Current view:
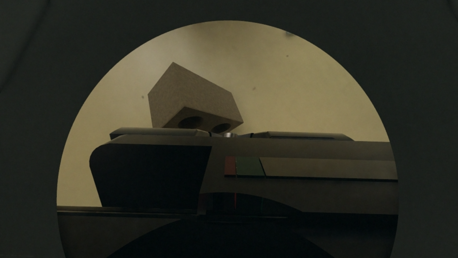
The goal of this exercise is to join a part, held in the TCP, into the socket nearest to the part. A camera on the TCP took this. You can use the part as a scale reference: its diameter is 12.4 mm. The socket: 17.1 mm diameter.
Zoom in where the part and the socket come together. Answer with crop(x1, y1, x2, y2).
crop(190, 80, 290, 180)
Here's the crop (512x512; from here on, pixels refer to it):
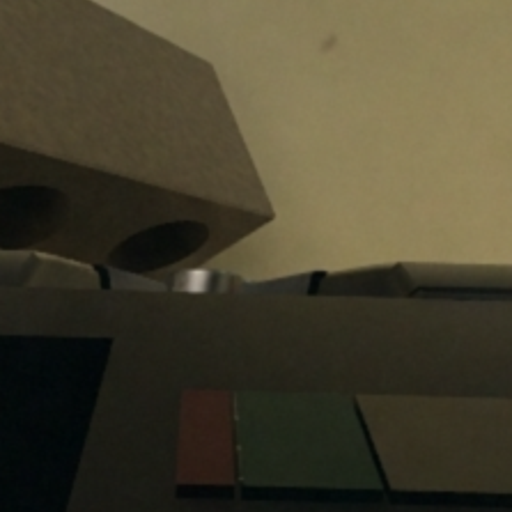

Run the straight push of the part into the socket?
No. Swing the part's rear end 21 deg to the right and 12 deg nearer to the camera, pivoting on its leading end. Move the part 5.3 mm to the left. Then guide it straight in.
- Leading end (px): [203, 274]
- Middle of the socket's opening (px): [158, 248]
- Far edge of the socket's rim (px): [165, 266]
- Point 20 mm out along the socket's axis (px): [199, 367]
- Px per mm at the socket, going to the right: 6.4
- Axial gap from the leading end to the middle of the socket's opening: 7.1 mm
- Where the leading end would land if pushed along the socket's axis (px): [188, 233]
